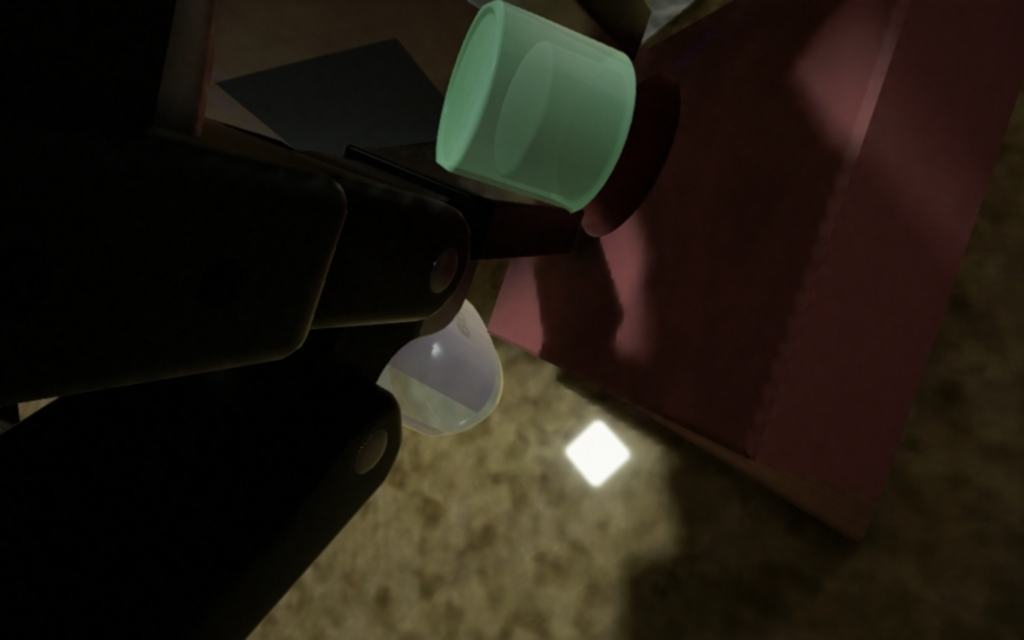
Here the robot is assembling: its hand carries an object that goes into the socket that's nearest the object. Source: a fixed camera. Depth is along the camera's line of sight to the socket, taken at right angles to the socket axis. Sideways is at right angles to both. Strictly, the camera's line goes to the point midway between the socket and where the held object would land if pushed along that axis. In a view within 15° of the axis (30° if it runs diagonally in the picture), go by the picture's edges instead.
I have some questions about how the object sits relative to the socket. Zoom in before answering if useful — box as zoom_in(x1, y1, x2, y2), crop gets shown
zoom_in(370, 0, 760, 390)
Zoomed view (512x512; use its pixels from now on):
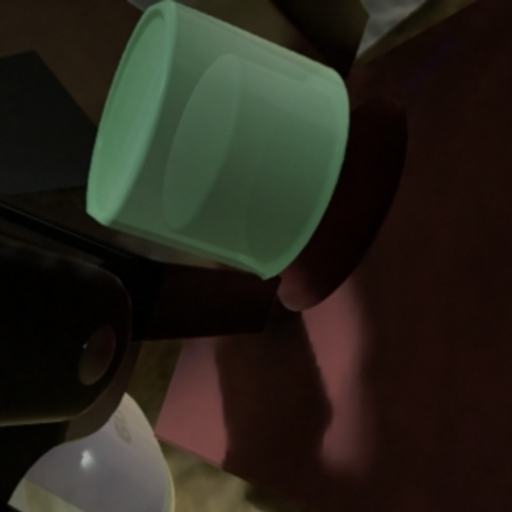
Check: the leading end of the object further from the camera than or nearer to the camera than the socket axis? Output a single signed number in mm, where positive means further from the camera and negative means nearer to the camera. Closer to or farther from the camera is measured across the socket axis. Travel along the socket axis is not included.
-0.2
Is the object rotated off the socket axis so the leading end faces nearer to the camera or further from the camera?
Further
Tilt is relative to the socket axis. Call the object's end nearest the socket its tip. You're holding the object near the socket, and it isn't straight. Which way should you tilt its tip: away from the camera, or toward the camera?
toward
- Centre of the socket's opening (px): [334, 205]
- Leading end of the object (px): [289, 178]
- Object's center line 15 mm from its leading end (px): [170, 134]
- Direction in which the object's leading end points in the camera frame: [0.91, 0.20, 0.37]
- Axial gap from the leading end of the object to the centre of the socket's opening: 6.6 mm
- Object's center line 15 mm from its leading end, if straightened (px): [172, 123]
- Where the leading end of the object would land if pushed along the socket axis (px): [337, 200]
